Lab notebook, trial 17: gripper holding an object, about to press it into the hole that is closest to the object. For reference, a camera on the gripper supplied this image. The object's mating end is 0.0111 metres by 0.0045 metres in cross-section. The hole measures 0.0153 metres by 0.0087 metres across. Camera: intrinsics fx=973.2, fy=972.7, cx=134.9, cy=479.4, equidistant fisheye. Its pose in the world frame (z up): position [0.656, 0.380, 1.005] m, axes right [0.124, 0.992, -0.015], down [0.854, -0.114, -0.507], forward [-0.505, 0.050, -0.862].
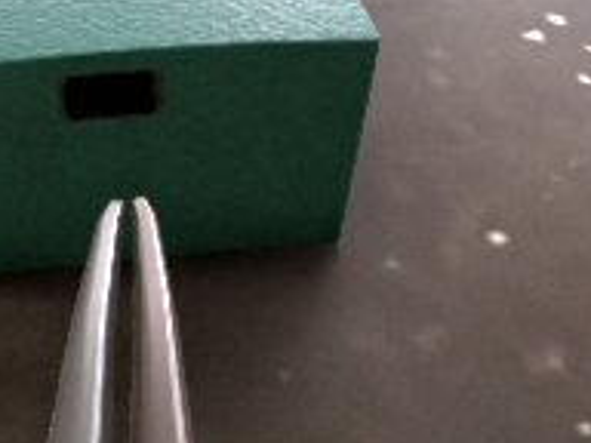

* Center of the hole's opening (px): (111, 95)
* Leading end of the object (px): (128, 206)
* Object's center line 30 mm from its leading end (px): (124, 351)
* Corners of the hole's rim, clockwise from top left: (62, 78), (158, 70), (158, 112), (65, 120)
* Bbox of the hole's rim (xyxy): [62, 70, 158, 120]
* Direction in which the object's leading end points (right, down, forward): [0.01, -0.77, 0.64]
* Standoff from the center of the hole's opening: 30 mm
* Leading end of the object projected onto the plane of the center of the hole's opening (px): (105, 82)
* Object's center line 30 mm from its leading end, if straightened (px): (158, 377)
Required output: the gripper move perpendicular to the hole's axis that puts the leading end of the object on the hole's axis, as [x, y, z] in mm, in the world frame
[0.0, 0.8, -2.8]
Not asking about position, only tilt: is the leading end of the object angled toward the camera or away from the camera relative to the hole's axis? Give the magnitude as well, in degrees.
Away, 10°
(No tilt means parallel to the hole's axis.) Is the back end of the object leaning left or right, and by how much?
Left, 6°
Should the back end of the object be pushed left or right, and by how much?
Right, 6°
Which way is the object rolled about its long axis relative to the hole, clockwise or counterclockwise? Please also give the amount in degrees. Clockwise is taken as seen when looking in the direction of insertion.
Counterclockwise, 8°
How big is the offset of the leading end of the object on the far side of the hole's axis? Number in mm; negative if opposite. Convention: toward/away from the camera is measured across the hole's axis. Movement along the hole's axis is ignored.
-3
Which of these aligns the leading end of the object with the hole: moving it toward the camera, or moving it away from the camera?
Away
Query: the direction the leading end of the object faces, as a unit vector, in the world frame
[-0.98, 0.13, -0.17]
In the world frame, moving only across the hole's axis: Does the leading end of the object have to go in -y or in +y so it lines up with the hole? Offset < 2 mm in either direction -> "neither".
neither
